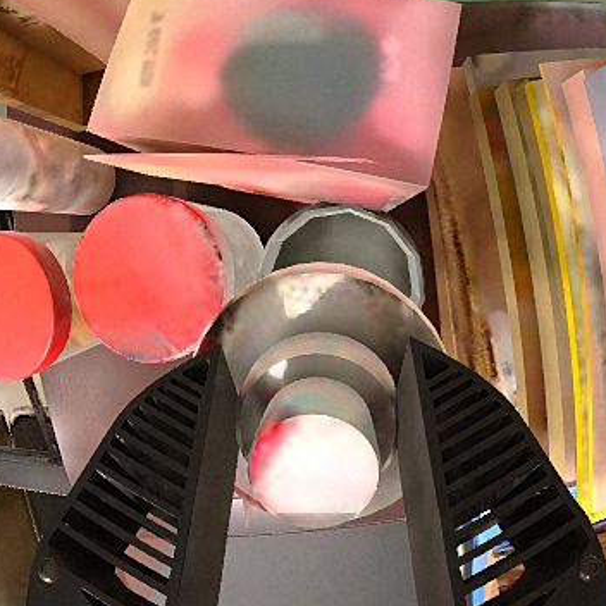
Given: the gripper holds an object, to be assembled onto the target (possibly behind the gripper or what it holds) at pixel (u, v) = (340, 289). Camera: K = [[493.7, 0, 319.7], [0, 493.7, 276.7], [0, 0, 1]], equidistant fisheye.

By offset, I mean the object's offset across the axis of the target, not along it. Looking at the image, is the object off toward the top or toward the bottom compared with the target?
It's off toward the bottom of the image.
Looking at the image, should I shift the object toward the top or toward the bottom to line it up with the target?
Shift it toward the top of the image.
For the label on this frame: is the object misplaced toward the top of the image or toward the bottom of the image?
Bottom
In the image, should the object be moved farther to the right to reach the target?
Yes
